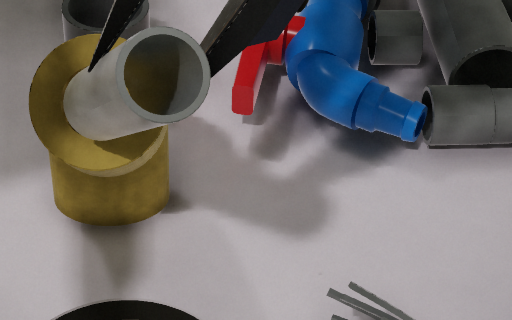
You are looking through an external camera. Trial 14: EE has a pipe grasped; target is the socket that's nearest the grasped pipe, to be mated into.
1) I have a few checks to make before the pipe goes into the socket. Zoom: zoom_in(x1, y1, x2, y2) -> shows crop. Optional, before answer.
zoom_in(0, 20, 220, 240)
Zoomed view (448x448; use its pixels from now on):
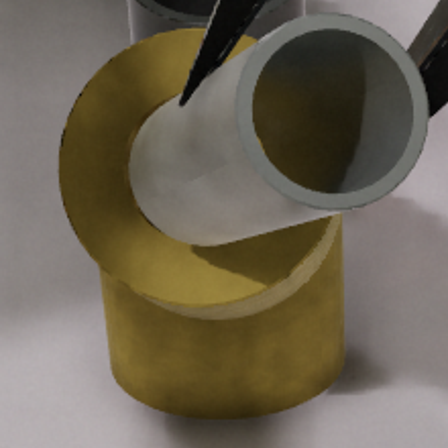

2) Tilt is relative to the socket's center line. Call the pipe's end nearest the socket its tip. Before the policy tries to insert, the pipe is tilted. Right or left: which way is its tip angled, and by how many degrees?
Left, 14 degrees

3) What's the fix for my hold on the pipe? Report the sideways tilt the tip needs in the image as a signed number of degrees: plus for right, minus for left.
14°
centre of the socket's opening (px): x=200, y=166

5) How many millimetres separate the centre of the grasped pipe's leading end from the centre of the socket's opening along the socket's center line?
Hard to tell when looking along the axis: probably 0 to 21 mm. A look from the side would settle it.
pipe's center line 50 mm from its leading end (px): x=279, y=136
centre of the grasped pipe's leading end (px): x=205, y=169

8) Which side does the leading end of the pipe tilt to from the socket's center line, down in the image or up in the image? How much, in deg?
up, 1 deg

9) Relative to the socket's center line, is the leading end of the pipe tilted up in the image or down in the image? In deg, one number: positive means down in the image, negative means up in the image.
-1
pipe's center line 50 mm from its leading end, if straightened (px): x=178, y=123
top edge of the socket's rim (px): x=200, y=90
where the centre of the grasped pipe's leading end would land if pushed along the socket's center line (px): x=210, y=179
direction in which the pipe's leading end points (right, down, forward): [-0.31, 0.03, 0.95]
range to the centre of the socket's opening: 33.2 cm

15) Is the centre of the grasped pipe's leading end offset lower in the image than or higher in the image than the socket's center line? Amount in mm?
lower, 2 mm

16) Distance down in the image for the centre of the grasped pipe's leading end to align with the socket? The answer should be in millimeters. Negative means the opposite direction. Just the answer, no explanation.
-2
